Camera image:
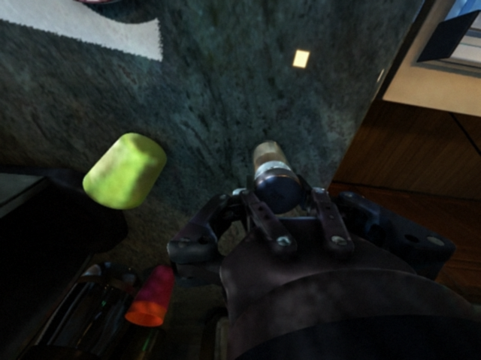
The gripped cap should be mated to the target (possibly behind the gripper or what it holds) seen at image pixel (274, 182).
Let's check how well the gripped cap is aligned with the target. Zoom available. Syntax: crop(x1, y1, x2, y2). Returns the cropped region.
crop(230, 150, 330, 250)
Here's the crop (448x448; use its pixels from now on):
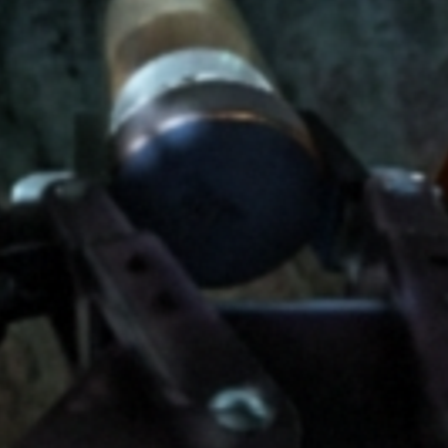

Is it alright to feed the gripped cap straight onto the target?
Not yet. Shift the gripped cap 2 mm further from the camera. Then slide it straight on.
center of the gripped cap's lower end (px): (203, 170)
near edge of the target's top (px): (179, 74)
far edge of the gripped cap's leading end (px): (225, 249)
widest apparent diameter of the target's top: 173 px
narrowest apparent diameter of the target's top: 141 px
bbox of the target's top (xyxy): [113, 71, 285, 214]
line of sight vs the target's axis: 34°
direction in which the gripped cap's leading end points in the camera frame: [0.03, -0.49, 0.87]
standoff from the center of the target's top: 12 mm
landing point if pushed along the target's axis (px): (195, 140)
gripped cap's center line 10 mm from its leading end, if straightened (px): (210, 197)
